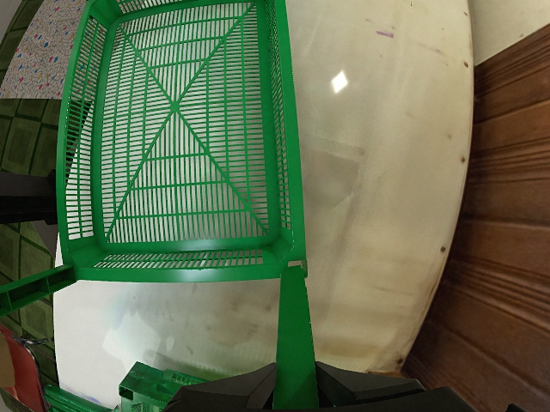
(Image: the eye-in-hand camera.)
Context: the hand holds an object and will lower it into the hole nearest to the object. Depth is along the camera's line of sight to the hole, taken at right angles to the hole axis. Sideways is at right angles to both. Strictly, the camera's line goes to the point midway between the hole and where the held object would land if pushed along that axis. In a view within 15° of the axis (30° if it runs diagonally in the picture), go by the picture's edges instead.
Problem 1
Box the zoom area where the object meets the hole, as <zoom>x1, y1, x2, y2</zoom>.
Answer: <zoom>240, 220, 340, 320</zoom>
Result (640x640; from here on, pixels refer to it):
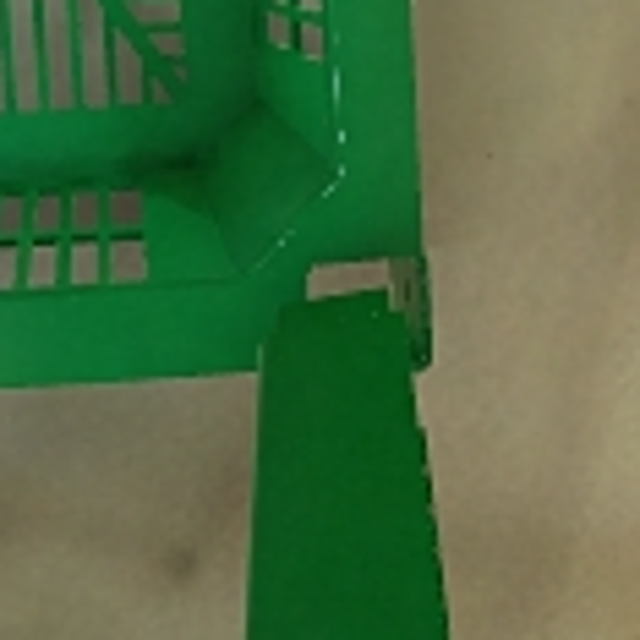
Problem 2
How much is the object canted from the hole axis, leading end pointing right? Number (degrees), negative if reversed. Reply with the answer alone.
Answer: +10.8
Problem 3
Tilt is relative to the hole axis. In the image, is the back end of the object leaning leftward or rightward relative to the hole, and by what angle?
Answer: Leftward, 10.8°
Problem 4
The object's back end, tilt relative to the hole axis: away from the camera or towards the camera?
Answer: away
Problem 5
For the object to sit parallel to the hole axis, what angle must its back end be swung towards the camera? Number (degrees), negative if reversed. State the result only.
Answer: +7.6
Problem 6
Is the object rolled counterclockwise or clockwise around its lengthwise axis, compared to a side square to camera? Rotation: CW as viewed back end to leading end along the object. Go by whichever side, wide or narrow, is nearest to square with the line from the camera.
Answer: counterclockwise
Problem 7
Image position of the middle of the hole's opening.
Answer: (365, 316)
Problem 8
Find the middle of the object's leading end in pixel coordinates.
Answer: (340, 346)
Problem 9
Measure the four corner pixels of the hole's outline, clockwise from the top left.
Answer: (306, 266), (419, 256), (423, 364), (312, 375)
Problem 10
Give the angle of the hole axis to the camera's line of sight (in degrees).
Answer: 17.2°
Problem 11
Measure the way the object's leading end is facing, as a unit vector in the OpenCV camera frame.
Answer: [0.04, -0.22, 0.97]
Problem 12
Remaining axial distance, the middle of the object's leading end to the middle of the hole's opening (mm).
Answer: Can't tell exactly from this far: about 3 to 28 mm. A closer look would settle it.
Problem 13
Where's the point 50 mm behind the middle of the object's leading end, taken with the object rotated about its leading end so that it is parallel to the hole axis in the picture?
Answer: (402, 472)
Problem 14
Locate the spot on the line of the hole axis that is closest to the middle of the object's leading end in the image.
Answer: (379, 341)
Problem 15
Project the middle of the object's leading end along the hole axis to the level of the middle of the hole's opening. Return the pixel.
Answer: (328, 321)
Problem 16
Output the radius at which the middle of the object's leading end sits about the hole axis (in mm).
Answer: 5 mm
